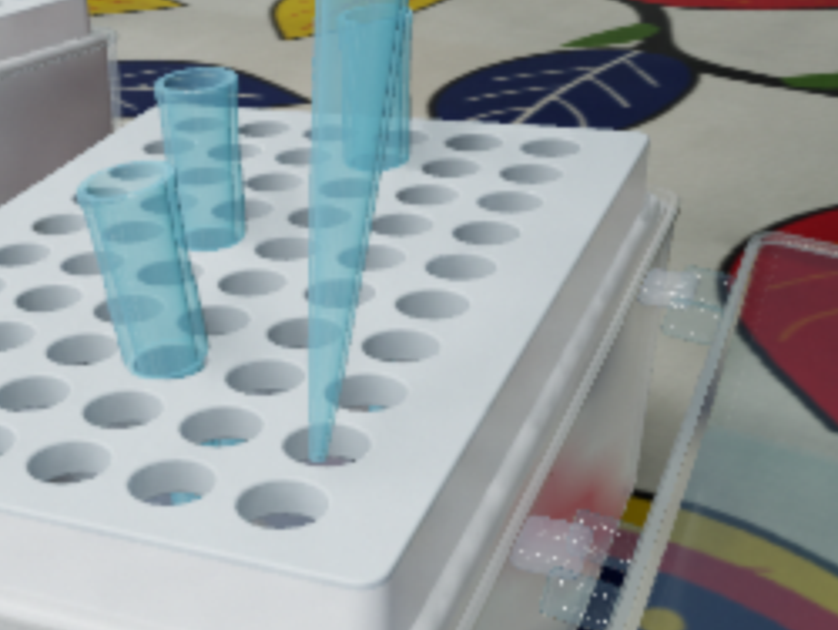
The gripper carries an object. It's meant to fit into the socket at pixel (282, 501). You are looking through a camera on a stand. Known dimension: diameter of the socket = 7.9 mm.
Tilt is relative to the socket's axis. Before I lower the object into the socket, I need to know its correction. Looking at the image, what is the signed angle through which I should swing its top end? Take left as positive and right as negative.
6°
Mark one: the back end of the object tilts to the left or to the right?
right
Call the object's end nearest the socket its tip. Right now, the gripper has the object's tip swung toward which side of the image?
Left
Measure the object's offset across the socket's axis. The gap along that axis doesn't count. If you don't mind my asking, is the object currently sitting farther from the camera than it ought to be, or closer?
farther
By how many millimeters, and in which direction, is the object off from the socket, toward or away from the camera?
4.4 mm away from the camera
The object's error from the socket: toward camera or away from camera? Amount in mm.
Away from camera, 4.4 mm.
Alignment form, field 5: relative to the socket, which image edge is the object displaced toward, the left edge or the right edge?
Right edge
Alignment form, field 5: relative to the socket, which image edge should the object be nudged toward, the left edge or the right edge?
Left edge
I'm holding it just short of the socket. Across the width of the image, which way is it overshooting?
To the right.
